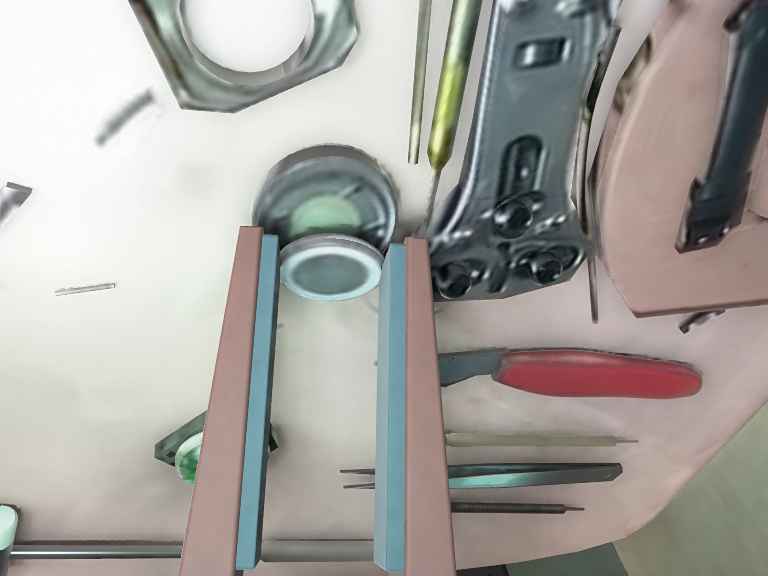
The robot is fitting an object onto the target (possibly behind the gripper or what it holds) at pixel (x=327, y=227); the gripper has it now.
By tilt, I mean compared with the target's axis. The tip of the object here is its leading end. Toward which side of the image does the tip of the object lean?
Right
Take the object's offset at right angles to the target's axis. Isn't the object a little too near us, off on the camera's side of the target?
No
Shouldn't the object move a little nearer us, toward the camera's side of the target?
Yes
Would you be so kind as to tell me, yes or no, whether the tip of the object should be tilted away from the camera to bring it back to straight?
Yes
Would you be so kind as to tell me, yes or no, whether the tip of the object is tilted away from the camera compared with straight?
No
